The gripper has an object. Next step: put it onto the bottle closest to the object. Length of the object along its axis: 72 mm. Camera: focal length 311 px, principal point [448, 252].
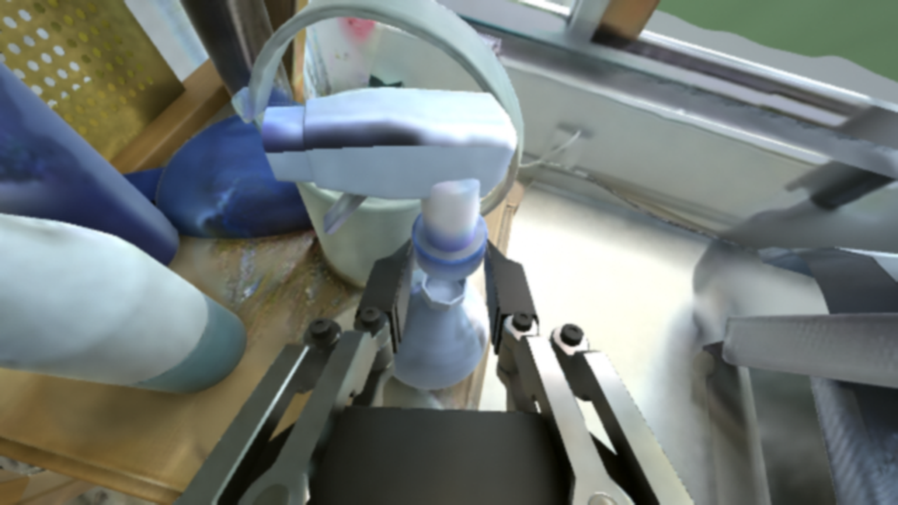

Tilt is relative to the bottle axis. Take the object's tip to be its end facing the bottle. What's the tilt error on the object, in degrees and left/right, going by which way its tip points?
7.2° right
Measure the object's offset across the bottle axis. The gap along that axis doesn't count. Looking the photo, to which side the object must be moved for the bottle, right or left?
Right
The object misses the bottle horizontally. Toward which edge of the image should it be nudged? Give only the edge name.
right
